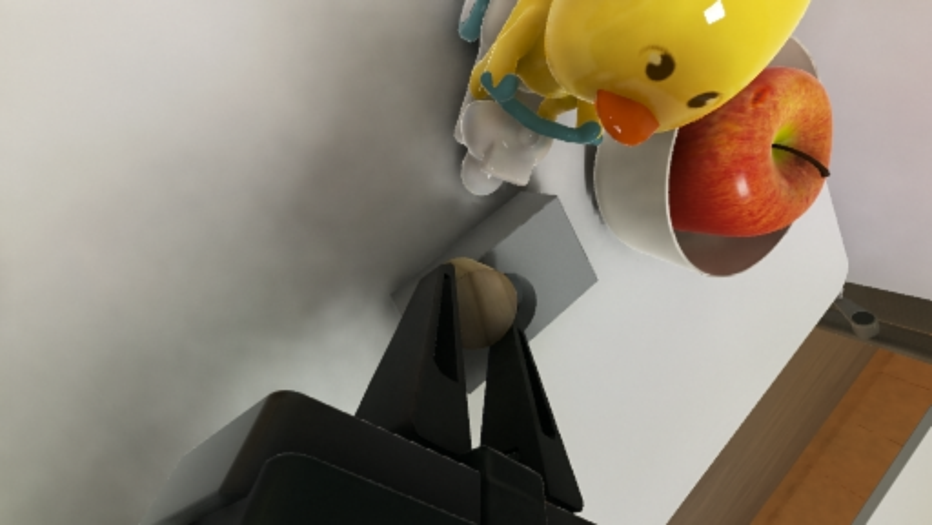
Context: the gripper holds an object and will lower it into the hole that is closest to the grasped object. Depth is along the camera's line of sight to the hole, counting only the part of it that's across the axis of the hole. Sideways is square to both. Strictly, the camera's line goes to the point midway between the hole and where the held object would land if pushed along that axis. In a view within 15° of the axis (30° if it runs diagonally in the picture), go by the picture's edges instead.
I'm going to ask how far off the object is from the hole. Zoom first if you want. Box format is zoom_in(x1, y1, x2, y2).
zoom_in(340, 150, 640, 450)
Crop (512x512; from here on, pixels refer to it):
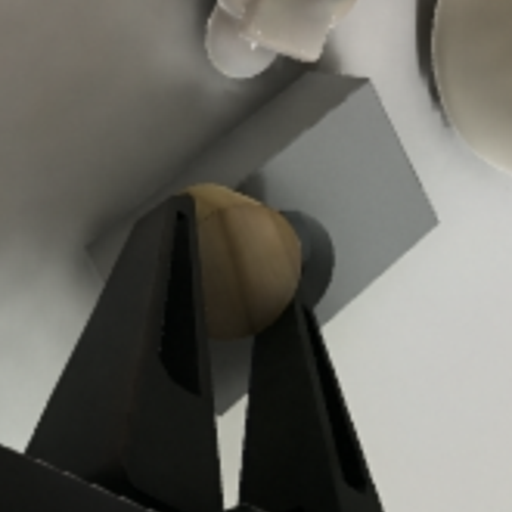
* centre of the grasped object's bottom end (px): [202, 245]
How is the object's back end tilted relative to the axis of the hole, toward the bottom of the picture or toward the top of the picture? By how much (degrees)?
3° up
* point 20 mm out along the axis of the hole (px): [319, 301]
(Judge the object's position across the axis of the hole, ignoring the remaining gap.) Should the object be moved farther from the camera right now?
Yes
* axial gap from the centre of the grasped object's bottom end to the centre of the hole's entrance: 1.3 mm
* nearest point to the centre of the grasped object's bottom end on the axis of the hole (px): [282, 273]
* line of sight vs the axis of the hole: 36°
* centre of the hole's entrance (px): [280, 271]
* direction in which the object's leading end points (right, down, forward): [-0.40, -0.20, 0.89]
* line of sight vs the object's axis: 29°
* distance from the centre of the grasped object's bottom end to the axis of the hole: 25.4 mm
